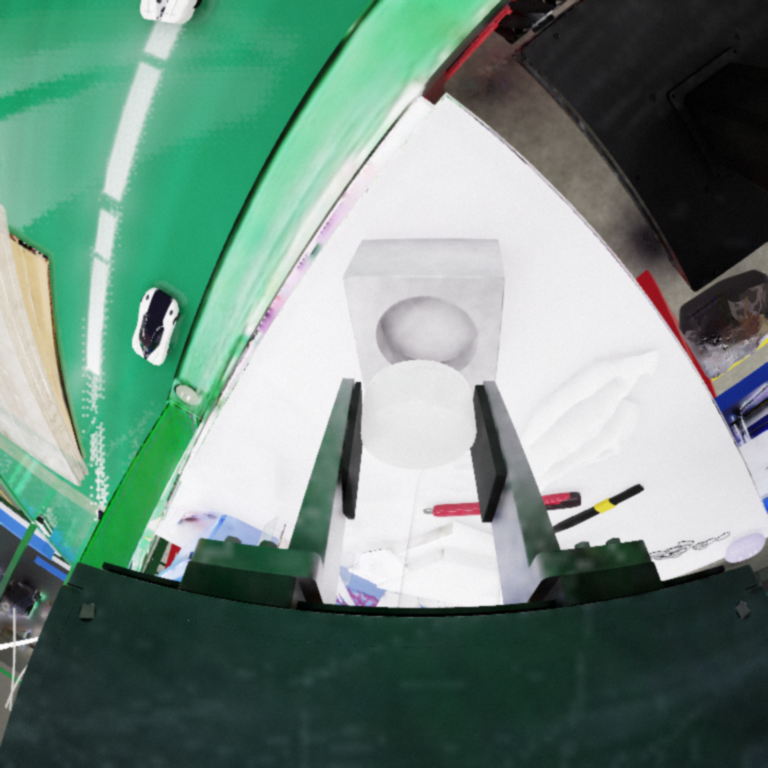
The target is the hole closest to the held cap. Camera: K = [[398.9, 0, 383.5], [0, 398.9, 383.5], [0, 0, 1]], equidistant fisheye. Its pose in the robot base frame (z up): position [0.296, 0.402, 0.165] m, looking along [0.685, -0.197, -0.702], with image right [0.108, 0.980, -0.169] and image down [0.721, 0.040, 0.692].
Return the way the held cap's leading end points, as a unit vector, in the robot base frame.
[-0.04, -0.13, -0.99]

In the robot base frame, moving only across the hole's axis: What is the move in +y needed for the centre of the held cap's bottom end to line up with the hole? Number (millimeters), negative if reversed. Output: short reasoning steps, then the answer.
Move right ≈ 0.2 mm, along [0.15, 0.99, 0.00]
Move away from the camera ≈ -2.4 mm, along [0.99, -0.15, 0.00]
y: 0.2 × 0.99 + -2.4 × -0.15 = 0.6 mm
Answer: 0.6

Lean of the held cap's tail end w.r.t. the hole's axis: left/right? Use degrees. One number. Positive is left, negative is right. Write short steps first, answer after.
Leading end at [417, 398]
10 mm back along its center line: [418, 420]
If it were straight, that would be at [414, 419]
The difference has a component of 4.0 px right
At about 2.93 px/mm, that's 4.0 / 2.93 = 1.4 mm
Its tail end leans asin(1.4 / 10) = 8° that way, so its leading end points left
Answer: -8

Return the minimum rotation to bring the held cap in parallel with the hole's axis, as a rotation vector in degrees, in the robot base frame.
[8, -2, 0]

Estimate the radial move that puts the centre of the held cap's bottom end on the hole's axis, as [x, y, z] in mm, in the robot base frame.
[-2.3, 0.6, 0.0]

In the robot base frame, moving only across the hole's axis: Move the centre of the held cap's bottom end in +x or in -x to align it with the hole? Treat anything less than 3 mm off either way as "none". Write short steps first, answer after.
Move right ≈ 0.2 mm, along [0.15, 0.99, 0.00]
Move away from the camera ≈ -2.4 mm, along [0.99, -0.15, 0.00]
x: 0.2 × 0.15 + -2.4 × 0.99 = -2.3 mm
Answer: none

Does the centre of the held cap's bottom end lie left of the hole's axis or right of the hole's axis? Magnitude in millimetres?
0.2 mm left

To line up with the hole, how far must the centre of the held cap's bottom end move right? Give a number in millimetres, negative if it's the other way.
0.2

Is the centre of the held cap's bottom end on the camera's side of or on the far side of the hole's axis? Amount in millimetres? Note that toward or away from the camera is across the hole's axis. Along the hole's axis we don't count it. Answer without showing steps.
2.4 mm to the far side

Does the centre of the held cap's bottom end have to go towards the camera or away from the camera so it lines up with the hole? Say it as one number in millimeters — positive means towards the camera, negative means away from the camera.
2.4
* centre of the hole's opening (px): [426, 340]
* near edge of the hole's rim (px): [433, 296]
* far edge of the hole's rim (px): [421, 377]
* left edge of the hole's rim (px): [375, 333]
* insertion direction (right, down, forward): [0.17, -0.69, 0.70]
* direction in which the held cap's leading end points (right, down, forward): [0.03, -0.72, 0.69]
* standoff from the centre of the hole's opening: 31.1 mm
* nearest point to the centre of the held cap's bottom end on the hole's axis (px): [418, 394]
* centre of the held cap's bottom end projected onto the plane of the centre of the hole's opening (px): [425, 344]
